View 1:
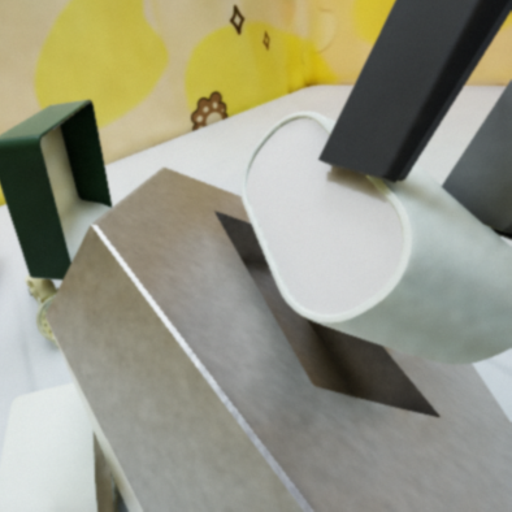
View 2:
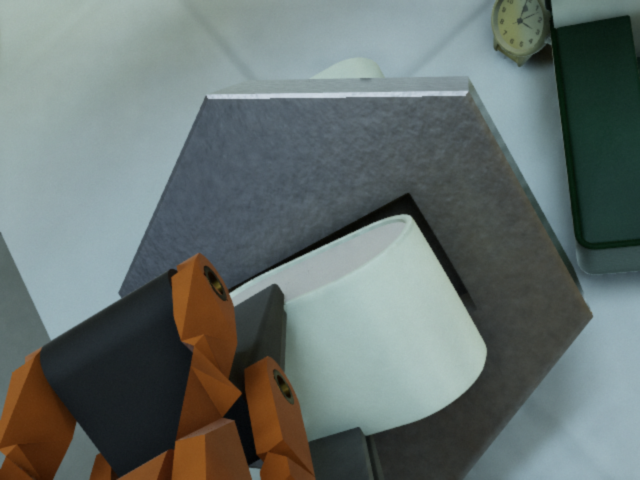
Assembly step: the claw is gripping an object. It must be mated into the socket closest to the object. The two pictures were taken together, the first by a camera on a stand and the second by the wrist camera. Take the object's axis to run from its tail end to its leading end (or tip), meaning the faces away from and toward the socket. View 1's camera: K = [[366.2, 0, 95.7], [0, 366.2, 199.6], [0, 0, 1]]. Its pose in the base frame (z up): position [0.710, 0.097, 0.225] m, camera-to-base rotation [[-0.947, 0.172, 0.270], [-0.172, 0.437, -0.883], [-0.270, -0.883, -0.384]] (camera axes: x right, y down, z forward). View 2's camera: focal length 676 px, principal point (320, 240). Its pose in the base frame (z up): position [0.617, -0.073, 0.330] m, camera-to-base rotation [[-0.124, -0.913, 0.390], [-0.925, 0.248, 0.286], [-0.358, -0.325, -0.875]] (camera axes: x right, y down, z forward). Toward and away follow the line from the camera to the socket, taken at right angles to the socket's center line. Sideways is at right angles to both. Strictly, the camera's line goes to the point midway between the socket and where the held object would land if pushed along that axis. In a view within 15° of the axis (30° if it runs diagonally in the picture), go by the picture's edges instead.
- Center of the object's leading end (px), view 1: (307, 261)
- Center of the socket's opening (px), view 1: (302, 291)
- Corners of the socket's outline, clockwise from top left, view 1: (213, 209), (295, 239), (442, 419), (314, 387)
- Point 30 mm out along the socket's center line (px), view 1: (367, 223)
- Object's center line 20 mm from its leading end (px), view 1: (355, 222)
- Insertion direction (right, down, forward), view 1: [-0.39, 0.79, 0.47]
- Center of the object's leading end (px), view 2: (349, 306)
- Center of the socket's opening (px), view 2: (338, 304)
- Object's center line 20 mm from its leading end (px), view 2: (329, 340)
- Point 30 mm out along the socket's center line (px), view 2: (319, 348)
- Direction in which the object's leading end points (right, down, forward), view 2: [0.32, -0.40, 0.86]
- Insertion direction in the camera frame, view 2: [0.20, -0.32, 0.93]
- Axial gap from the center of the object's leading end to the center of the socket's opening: 8.2 mm
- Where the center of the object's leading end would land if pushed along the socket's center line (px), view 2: (353, 295)
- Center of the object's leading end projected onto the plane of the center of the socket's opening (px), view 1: (292, 277)
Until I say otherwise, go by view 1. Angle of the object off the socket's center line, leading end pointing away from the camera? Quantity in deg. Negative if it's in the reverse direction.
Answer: 5
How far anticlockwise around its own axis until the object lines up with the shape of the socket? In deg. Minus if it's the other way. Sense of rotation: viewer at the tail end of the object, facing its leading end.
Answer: 1
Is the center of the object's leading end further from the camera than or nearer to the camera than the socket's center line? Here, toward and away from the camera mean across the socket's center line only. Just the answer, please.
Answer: Further
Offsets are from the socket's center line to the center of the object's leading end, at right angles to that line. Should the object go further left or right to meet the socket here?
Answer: right
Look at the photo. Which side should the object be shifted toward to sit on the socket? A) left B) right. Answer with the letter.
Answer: B
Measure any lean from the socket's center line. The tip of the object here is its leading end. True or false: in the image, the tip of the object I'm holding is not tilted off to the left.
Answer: False
